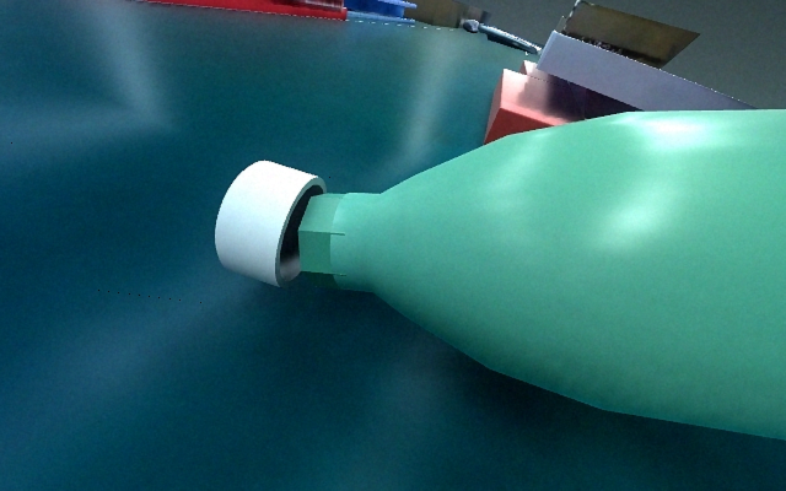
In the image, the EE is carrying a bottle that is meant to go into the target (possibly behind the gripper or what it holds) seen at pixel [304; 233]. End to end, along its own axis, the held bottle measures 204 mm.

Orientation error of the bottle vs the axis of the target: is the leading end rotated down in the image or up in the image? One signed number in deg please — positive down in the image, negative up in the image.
12

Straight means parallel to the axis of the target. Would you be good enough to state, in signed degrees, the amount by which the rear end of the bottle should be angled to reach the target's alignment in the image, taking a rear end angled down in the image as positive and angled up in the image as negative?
+12°

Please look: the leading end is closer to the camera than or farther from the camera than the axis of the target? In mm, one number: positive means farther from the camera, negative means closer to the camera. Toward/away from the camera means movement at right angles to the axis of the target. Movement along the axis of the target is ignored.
0.5

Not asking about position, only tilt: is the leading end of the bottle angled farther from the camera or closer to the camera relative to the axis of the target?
farther

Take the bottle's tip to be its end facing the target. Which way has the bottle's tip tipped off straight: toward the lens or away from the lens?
Away from the lens, by 11°.

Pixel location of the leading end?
x=321, y=239

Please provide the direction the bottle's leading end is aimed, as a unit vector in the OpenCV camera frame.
[-0.98, -0.08, 0.20]

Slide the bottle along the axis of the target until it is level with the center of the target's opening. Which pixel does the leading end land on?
x=305, y=233

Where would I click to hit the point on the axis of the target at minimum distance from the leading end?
x=321, y=238
